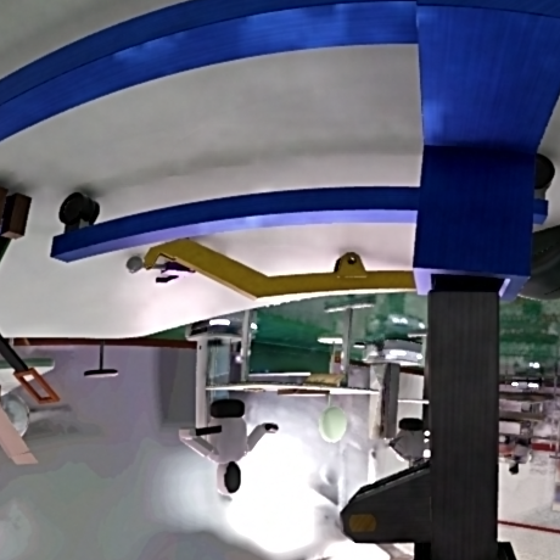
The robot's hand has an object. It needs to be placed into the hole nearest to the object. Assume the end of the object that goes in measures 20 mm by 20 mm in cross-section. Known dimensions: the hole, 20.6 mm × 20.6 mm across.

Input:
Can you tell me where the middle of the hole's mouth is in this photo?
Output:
(468, 285)
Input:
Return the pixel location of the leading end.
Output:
(462, 295)
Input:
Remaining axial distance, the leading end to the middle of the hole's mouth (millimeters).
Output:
4 mm
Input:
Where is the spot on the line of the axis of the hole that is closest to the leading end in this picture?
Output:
(467, 297)
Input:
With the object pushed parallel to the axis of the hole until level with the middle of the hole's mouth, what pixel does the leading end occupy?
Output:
(462, 283)
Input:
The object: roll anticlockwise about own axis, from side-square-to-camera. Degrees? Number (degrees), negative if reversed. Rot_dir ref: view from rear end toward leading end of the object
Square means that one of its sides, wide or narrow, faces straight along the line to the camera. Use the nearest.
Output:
-3
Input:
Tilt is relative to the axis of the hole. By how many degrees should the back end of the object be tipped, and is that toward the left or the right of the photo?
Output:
4°, toward the left.
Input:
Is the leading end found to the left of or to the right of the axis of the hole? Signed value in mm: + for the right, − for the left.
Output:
-2
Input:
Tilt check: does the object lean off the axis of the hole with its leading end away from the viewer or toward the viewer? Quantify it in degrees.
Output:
Toward, 3 degrees
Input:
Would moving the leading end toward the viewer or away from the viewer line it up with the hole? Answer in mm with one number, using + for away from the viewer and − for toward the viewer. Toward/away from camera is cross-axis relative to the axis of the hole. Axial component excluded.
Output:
+2
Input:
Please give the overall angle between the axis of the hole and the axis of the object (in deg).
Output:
5 degrees
